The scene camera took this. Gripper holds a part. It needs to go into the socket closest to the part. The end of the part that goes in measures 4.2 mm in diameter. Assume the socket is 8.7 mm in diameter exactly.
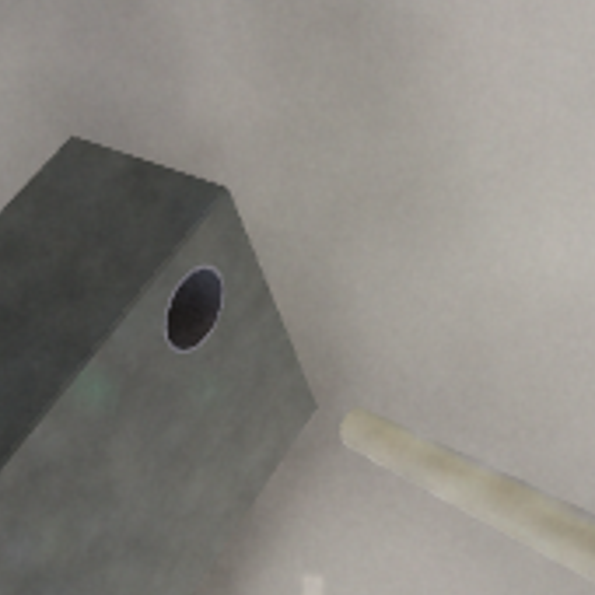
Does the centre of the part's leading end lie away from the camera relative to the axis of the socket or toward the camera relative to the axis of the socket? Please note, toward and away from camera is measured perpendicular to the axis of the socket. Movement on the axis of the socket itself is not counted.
Toward
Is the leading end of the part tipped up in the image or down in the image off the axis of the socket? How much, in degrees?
Up, 2°
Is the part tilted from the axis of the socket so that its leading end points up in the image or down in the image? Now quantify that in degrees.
Up, 2°
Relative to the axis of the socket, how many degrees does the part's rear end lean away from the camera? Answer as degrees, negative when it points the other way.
-7
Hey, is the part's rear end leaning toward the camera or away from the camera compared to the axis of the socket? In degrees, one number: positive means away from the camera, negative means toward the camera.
-7
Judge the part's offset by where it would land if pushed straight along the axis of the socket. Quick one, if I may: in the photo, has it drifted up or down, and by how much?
Down, 4.1 mm
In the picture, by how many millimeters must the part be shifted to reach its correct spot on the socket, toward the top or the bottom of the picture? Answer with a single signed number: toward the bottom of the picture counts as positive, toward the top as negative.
-4.1 mm
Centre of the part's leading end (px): [348, 423]
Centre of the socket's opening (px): [195, 309]
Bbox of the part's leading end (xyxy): [335, 404, 362, 442]
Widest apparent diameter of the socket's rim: 85 px
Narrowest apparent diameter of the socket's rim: 48 px
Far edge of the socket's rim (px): [216, 319]
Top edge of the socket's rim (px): [212, 270]
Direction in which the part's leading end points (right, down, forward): [-0.73, -0.30, 0.61]
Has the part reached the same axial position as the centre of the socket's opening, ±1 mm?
No
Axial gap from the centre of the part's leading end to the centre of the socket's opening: 23.6 mm
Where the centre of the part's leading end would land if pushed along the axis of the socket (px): [144, 332]
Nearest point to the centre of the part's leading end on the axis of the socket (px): [393, 391]
